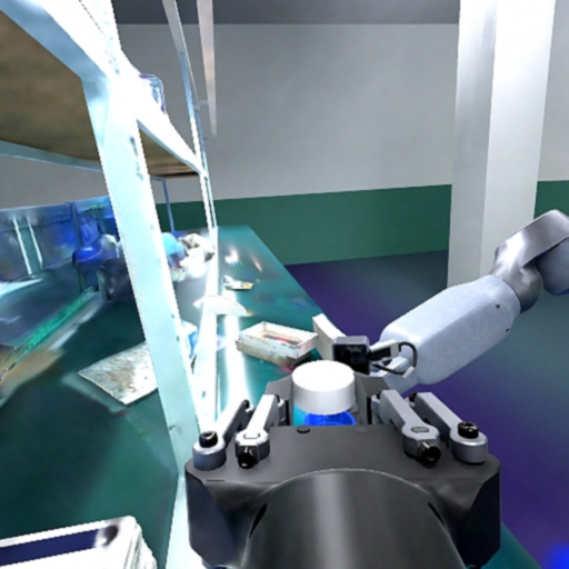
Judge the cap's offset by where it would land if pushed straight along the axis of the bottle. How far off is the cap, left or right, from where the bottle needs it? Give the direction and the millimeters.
3 mm left
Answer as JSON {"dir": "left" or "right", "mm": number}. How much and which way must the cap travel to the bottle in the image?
{"dir": "right", "mm": 3}
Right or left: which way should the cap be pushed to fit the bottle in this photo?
It should be pushed to the right.
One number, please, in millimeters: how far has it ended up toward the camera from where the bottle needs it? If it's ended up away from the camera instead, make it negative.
-2 mm
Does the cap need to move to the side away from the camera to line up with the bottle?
No
